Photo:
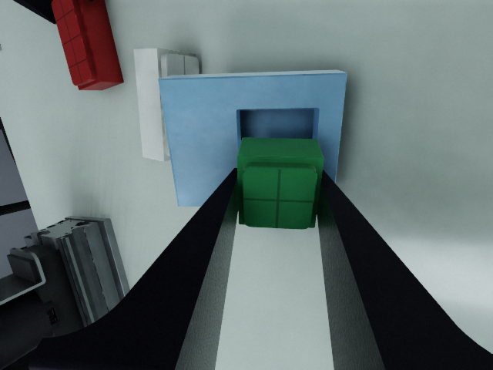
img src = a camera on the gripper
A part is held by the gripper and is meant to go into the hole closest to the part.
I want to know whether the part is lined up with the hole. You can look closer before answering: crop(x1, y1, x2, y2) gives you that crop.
crop(150, 60, 330, 240)
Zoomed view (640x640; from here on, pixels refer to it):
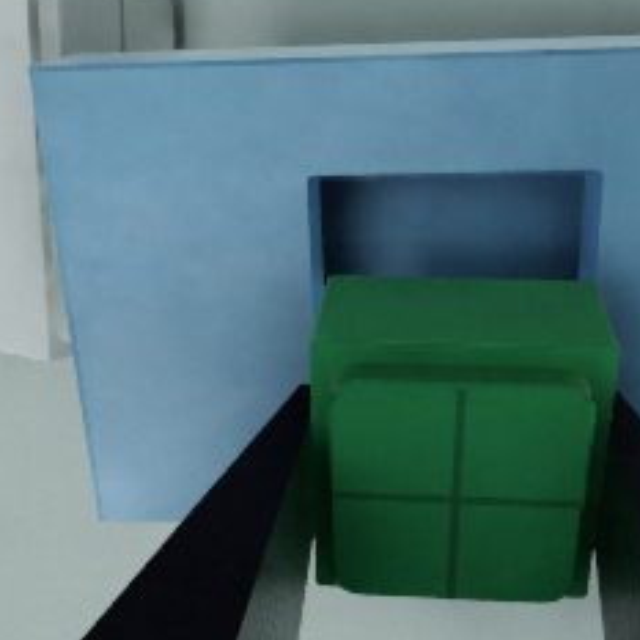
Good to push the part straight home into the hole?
Not yet. Swing the part's back end 4 degrees toward the camera, pivoting on its leading end. Move the part 9.5 mm toward the camera. Then slide it straight in.
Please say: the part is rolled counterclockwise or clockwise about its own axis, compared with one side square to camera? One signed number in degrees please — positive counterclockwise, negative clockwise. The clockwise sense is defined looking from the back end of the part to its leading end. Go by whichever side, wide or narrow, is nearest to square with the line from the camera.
-3
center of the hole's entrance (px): x=451, y=314
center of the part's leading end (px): x=454, y=398
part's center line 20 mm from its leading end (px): x=455, y=480
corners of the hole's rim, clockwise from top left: x=306, y=176, x=604, y=169, x=584, y=441, x=319, y=441
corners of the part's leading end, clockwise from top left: x=326, y=274, x=597, y=280, x=570, y=510, x=330, y=500
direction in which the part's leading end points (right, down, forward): [0.09, -0.48, 0.87]
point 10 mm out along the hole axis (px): x=453, y=341
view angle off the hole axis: 18 degrees
